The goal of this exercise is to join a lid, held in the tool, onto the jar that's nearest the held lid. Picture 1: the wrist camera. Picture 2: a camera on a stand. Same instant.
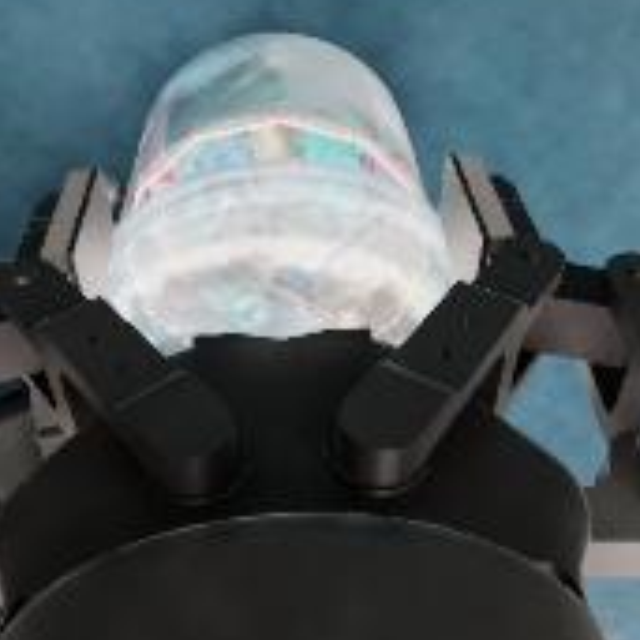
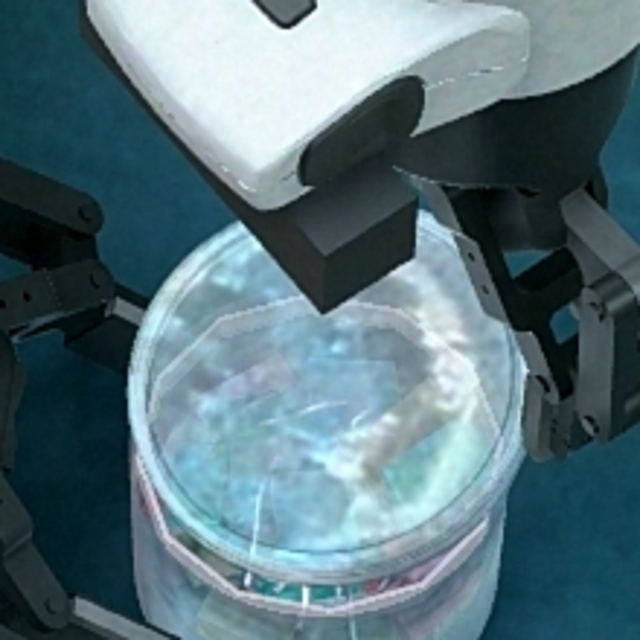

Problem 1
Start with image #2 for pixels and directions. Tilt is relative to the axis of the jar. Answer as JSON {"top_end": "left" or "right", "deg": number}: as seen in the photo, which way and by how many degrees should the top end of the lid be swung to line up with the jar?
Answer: {"top_end": "right", "deg": 8}
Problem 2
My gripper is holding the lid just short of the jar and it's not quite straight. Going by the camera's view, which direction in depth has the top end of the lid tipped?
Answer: Toward the camera
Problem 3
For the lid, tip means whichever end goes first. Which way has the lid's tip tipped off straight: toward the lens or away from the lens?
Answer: Away from the lens, by 8°.
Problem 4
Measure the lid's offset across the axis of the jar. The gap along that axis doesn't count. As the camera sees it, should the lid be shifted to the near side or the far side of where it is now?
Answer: the near side
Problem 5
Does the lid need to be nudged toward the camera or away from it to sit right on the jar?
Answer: Toward it
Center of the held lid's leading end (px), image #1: [280, 299]
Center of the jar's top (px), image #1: [276, 260]
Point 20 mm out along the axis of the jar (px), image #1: [277, 301]
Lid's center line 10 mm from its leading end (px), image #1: [281, 327]
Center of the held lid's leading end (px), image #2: [335, 397]
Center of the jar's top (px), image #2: [319, 449]
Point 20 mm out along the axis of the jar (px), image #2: [321, 409]
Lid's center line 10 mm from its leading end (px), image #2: [329, 382]
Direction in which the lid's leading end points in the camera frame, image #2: [0.13, 0.39, 0.91]
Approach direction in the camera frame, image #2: [-0.02, 0.51, 0.86]
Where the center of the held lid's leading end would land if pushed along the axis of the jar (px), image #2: [333, 443]
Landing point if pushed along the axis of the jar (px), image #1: [278, 250]
